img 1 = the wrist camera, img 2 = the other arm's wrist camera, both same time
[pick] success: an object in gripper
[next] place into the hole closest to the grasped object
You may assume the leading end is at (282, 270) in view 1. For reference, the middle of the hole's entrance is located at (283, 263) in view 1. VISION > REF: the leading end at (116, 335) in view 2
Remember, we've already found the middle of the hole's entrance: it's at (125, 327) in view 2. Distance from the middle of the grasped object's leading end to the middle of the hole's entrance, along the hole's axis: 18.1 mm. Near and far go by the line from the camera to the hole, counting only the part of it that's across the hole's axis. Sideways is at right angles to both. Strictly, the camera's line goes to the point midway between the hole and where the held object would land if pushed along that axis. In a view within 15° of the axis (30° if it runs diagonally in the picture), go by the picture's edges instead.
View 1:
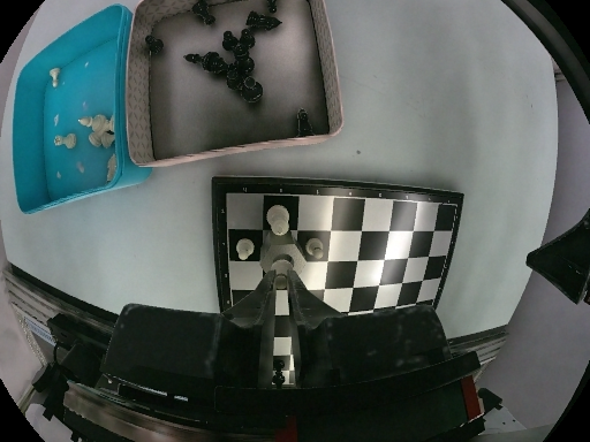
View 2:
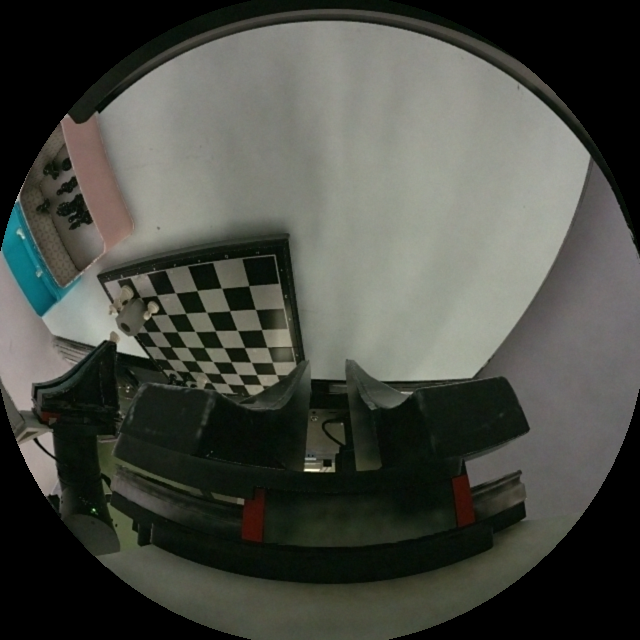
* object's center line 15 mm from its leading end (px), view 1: (281, 279)
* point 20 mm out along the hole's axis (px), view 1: (285, 275)
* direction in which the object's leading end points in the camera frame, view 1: [0.00, -0.17, 0.98]
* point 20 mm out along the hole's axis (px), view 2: (117, 338)
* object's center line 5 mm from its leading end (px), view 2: (113, 338)
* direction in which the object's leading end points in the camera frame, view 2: [0.12, -0.63, 0.77]
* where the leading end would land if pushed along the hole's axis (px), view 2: (123, 325)
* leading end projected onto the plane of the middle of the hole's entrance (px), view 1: (280, 259)
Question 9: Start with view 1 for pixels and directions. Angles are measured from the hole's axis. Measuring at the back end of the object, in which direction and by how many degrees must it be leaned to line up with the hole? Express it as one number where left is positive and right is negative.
-6°
